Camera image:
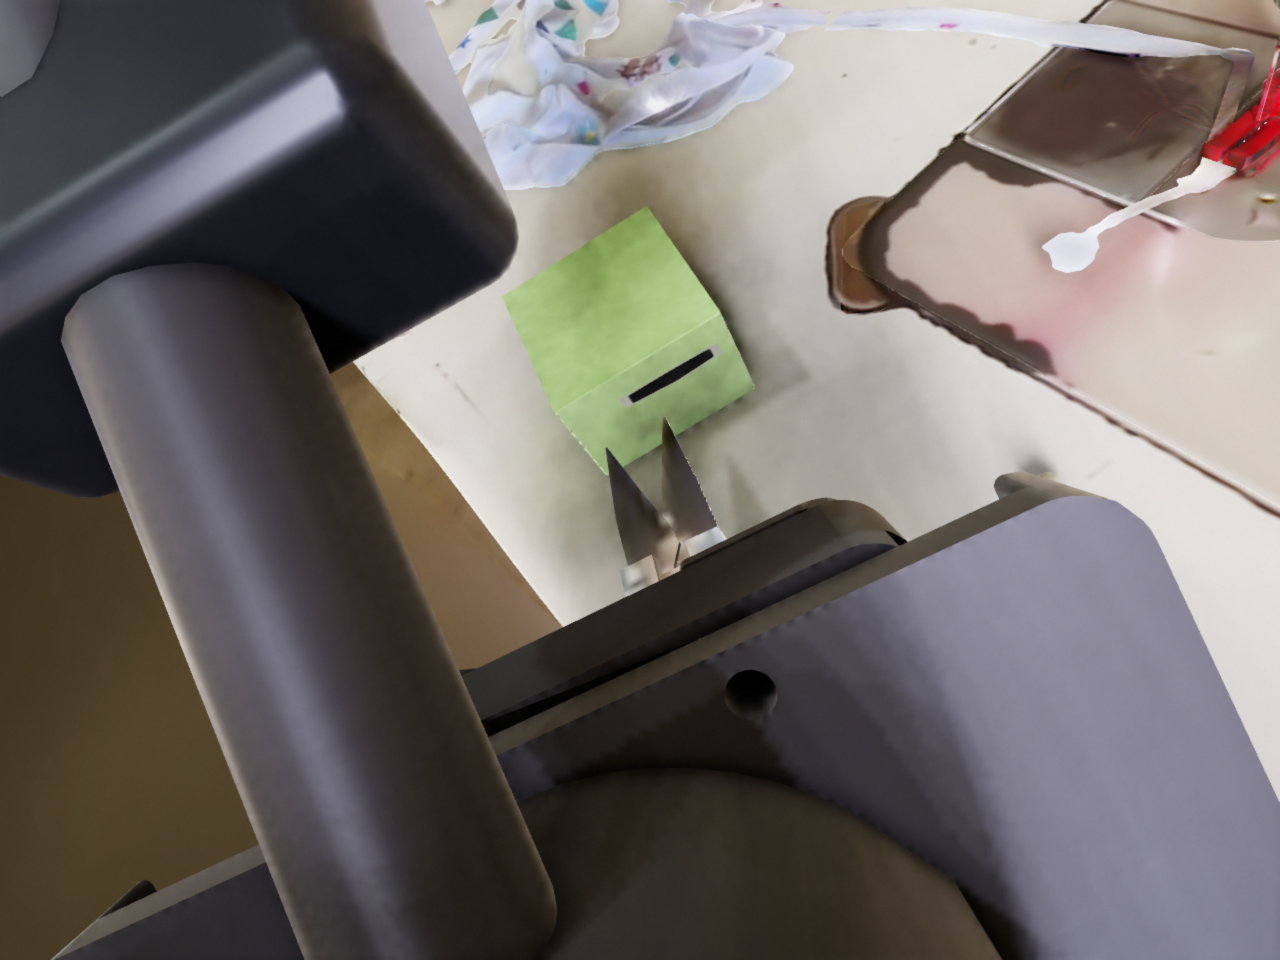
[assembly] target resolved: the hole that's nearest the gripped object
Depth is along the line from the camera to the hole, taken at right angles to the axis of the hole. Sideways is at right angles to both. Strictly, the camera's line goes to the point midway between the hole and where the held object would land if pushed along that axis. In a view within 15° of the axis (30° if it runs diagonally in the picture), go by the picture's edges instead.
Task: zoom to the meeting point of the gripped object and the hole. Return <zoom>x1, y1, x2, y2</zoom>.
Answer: <zoom>430, 330, 760, 660</zoom>
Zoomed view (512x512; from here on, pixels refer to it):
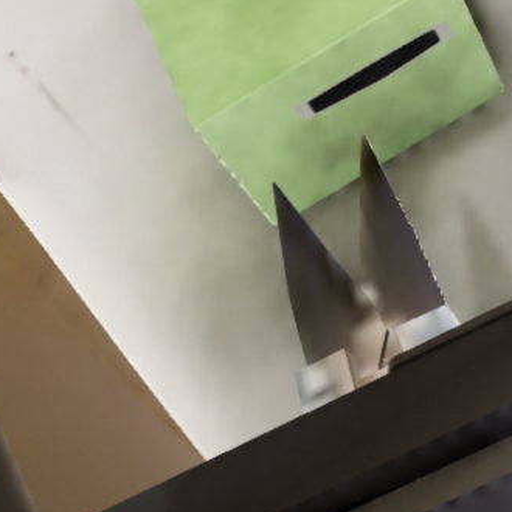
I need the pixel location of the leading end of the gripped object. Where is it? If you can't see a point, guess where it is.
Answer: (318, 158)
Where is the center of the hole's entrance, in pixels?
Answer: (374, 72)
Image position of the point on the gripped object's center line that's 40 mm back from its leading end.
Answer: (381, 347)
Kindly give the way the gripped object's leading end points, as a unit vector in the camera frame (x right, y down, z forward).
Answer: [-0.22, -0.70, 0.68]
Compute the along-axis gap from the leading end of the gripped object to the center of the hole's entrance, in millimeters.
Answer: 8.9 mm
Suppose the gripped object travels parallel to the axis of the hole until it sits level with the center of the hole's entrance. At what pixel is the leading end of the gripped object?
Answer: (299, 121)
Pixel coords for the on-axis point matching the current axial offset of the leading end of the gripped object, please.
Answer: (395, 108)
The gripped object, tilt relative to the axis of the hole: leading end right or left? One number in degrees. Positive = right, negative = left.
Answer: 6
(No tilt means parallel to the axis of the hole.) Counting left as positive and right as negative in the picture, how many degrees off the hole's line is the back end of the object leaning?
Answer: 6°
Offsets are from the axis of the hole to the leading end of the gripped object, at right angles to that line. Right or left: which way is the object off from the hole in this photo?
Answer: It's off to the left.
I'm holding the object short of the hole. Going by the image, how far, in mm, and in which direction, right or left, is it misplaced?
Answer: 14.6 mm, left
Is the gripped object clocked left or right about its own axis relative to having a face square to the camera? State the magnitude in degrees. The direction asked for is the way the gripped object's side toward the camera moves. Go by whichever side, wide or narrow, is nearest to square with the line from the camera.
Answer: Left, 12°
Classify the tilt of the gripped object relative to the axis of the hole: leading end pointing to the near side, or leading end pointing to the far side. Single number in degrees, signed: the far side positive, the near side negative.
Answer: 6
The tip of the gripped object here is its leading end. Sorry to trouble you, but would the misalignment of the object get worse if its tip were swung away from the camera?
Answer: Yes
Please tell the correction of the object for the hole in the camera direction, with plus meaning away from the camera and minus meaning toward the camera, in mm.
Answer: -1.2 mm
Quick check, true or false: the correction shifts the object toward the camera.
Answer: True
